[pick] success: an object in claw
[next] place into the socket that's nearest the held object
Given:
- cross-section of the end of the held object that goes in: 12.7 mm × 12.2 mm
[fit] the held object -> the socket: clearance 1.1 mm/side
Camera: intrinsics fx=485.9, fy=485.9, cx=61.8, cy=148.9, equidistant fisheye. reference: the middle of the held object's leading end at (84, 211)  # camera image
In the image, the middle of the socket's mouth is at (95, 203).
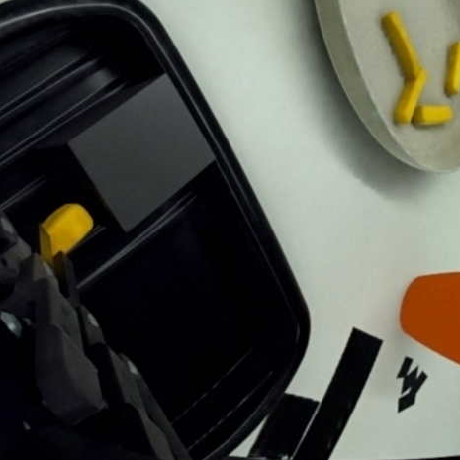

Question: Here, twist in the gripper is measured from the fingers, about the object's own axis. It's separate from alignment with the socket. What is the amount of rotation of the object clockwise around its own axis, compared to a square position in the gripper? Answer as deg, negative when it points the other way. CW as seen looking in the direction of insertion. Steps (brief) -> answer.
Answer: Across its leading end, its midline runs from (75, 201) to (92, 221)
Square in the fingers, that would run from (76, 201) to (92, 221)
So it's rolled about 2° counterclockwise
Answer: -2
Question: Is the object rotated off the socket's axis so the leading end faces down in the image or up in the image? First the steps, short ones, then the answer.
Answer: Leading end at (84, 211)
10 mm back along its center line: (65, 229)
If it were straight, that would be at (63, 227)
The difference has a component of 2.8 px down in the image
At about 2.7 px/mm, that's 2.8 / 2.7 = 1.0 mm
Its tail end leans asin(1.0 / 10) = 6° that way, so its leading end points up in the image
Answer: Up
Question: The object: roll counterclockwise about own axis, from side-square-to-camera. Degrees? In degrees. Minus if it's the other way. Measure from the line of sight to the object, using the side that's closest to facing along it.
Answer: -17
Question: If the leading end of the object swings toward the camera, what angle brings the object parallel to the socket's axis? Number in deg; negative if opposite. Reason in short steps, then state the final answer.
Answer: Leading end at (84, 211)
10 mm back along its center line: (65, 229)
If it were straight, that would be at (63, 227)
The difference has a component of 0.1 px toward the camera
At about 0.48 px/mm, that's 0.1 / 0.48 = 0.2 mm
Its tail end leans asin(0.2 / 10) = 1° that way, so its leading end points away from the camera
Answer: 1
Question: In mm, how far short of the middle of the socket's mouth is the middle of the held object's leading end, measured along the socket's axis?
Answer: 5.4 mm
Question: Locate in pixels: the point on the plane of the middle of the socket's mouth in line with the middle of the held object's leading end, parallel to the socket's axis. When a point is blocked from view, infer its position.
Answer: (95, 202)
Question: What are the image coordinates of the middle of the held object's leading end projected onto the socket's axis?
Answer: (84, 211)
